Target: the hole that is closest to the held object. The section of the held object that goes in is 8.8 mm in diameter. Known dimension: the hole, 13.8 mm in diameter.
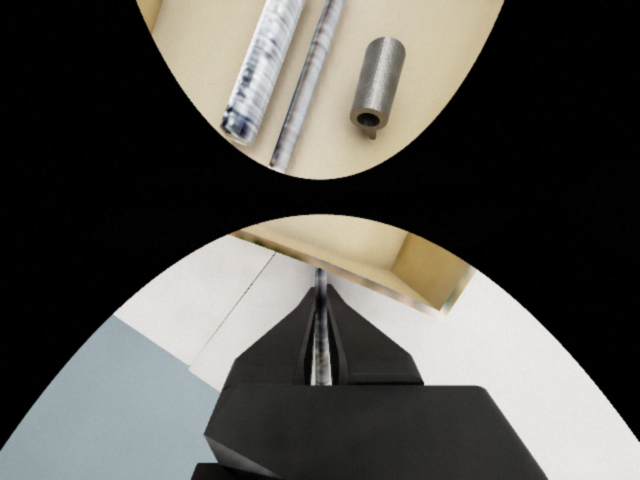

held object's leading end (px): (320, 267)
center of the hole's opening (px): (368, 120)
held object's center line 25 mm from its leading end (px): (321, 303)
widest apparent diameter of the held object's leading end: 11 px
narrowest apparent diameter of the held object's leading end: 2 px
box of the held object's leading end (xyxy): [314, 266, 326, 268]
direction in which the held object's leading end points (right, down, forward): [-0.02, -1.00, -0.02]
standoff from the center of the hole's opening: 95.9 mm
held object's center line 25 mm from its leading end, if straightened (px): (311, 301)
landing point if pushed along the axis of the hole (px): (357, 124)
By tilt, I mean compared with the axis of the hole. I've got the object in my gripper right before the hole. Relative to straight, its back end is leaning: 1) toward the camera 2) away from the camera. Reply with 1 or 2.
1
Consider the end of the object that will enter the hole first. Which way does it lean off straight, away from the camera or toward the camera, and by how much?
Away from the camera, 3°
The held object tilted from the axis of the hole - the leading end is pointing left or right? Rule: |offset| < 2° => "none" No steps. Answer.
left
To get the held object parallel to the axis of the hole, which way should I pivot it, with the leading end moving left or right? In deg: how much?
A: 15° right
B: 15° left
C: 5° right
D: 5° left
A
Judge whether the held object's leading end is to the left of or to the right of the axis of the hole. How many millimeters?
6.0 mm left
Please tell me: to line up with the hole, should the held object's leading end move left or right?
right
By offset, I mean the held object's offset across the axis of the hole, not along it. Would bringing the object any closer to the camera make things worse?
No
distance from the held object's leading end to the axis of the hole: 9.1 mm
